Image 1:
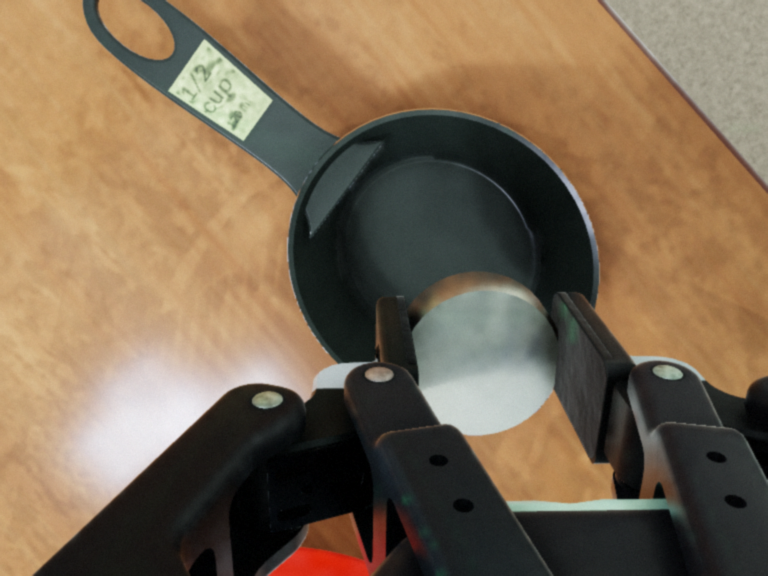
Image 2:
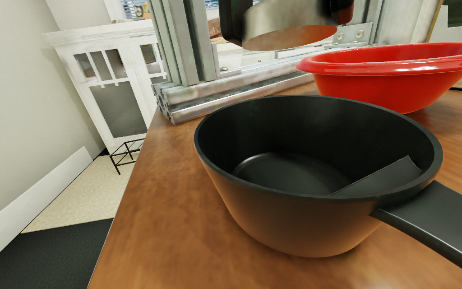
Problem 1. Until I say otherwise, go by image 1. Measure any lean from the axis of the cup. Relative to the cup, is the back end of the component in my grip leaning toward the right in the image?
Yes
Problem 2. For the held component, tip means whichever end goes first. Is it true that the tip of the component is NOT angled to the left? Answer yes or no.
no
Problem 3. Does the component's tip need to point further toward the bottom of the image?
Yes
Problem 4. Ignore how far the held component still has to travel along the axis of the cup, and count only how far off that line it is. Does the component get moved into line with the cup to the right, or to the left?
left
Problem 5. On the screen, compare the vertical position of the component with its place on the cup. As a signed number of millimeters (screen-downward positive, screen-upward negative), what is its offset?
+16.6 mm
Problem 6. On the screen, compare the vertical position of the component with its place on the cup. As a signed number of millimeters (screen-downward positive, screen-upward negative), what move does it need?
-16.6 mm
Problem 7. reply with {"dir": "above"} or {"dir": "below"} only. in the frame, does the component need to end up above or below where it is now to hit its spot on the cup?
{"dir": "above"}
